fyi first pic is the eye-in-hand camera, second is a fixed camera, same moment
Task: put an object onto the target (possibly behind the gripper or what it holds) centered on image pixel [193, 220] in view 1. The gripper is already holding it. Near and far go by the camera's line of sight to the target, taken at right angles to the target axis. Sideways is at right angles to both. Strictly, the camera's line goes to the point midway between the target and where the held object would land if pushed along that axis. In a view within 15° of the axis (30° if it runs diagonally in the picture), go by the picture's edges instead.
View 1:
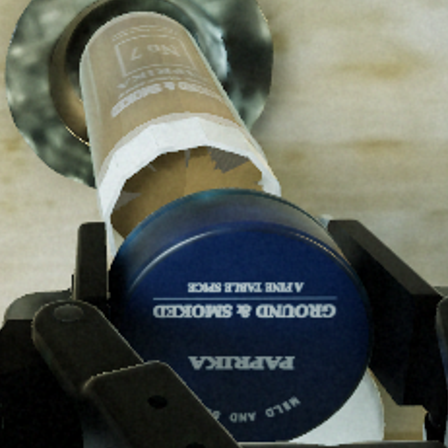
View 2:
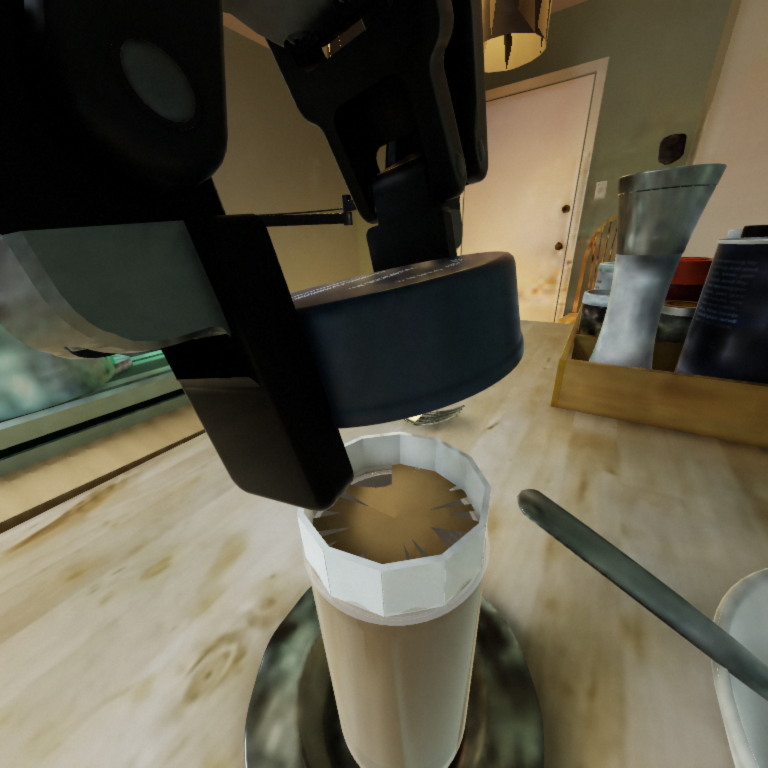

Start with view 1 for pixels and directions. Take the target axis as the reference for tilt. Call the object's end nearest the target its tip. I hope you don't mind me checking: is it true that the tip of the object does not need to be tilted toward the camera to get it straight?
No

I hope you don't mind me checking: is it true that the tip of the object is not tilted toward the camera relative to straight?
Yes
